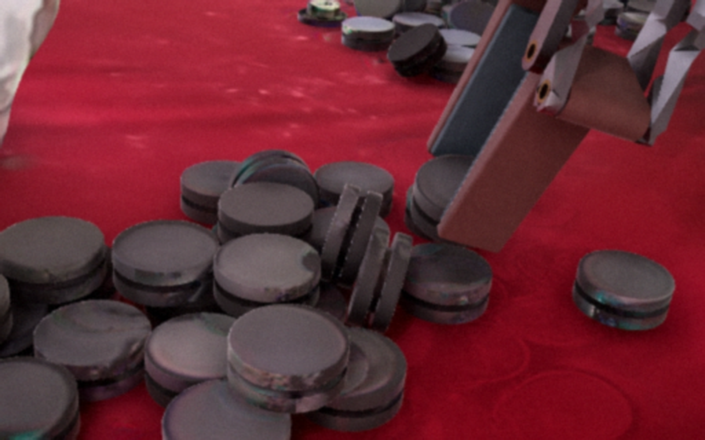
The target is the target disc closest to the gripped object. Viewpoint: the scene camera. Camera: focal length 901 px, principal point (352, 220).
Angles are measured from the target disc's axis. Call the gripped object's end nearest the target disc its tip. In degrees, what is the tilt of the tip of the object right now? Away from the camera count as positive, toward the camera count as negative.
+12°
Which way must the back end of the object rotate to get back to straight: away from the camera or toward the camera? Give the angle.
Away from the camera, 12°
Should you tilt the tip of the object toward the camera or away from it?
toward
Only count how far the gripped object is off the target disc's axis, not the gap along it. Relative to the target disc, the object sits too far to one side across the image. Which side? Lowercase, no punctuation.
right
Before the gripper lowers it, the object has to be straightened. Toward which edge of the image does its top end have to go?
Left
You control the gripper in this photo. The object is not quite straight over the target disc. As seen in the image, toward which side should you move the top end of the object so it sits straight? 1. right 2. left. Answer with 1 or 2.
2
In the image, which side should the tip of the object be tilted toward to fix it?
Right
